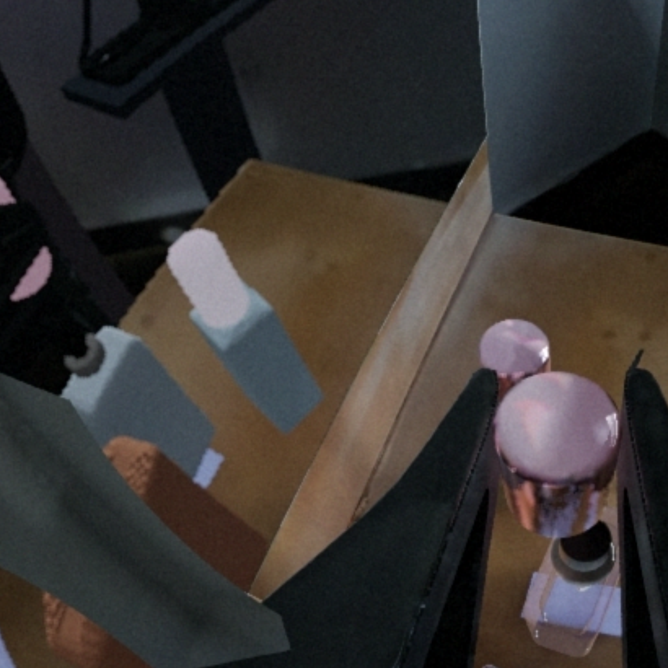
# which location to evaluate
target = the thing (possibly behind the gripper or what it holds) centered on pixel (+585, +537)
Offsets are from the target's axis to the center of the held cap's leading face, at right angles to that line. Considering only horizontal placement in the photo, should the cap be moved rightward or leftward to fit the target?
It should be moved rightward.
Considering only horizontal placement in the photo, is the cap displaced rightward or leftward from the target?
It's displaced leftward.
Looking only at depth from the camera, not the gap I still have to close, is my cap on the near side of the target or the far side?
It's on the far side.
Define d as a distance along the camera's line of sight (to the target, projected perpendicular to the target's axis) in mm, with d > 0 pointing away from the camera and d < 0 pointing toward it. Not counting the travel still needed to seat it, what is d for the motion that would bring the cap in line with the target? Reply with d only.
-1.7
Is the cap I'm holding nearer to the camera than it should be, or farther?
It's farther than it should be.
